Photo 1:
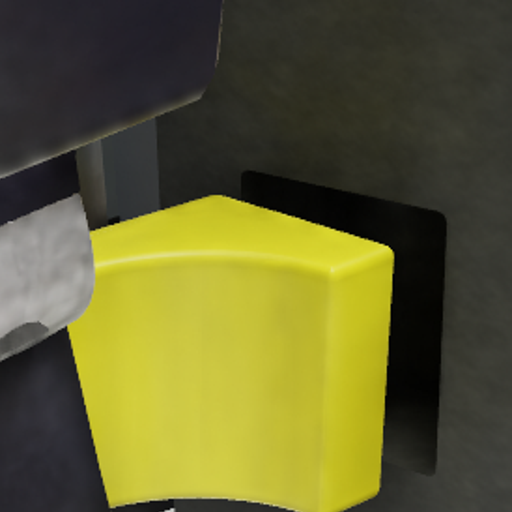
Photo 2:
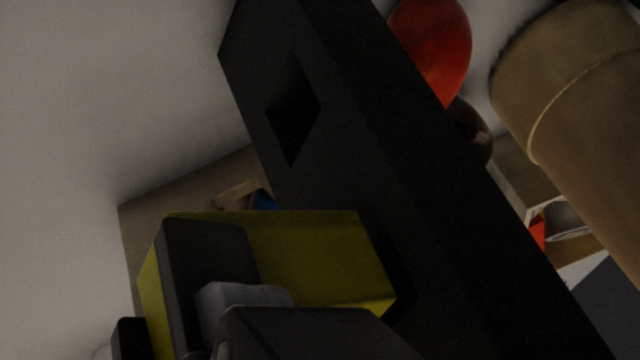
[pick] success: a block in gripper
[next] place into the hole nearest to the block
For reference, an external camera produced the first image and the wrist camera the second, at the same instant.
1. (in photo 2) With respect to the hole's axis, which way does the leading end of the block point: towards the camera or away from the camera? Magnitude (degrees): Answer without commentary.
away, 3 degrees

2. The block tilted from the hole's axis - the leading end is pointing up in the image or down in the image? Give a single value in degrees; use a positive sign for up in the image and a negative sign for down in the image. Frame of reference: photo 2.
0

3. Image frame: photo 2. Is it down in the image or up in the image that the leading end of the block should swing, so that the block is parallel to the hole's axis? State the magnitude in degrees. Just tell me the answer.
0 degrees

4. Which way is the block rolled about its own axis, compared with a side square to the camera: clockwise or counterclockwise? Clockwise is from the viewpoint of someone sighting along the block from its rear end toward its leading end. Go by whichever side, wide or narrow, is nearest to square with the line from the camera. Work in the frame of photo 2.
counterclockwise

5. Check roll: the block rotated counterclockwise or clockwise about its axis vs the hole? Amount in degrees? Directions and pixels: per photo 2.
clockwise, 1 degree

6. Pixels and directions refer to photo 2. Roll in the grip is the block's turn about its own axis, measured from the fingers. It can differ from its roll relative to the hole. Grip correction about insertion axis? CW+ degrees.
-8°

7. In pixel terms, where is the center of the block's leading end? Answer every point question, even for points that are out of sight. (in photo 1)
(298, 343)

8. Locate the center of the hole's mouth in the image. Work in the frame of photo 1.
(334, 323)

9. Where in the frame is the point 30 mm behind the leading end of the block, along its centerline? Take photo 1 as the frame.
(101, 417)

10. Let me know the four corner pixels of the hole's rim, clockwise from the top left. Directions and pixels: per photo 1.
(236, 163), (447, 214), (435, 486), (242, 413)

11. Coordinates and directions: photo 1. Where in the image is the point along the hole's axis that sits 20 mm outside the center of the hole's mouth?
(217, 375)

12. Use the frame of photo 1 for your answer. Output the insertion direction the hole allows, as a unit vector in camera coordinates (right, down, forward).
[0.75, -0.39, 0.53]

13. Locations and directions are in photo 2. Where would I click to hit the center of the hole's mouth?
(372, 278)

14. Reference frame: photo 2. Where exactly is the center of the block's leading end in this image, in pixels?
(353, 279)

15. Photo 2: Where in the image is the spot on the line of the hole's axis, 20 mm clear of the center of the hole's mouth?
(316, 284)

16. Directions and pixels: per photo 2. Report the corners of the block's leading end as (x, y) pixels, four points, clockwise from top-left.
(356, 208), (401, 298), (350, 349), (314, 263)

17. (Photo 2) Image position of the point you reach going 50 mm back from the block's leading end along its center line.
(199, 295)

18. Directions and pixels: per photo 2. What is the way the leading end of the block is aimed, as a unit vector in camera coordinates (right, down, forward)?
[0.82, 0.01, 0.57]

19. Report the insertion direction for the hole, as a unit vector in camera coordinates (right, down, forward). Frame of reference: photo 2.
[0.85, -0.01, 0.52]

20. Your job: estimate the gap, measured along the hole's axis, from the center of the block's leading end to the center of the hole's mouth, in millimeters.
7 mm

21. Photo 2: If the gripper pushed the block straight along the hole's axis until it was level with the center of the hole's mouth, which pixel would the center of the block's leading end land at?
(371, 277)

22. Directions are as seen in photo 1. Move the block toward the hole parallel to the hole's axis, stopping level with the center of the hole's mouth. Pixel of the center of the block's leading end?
(335, 326)
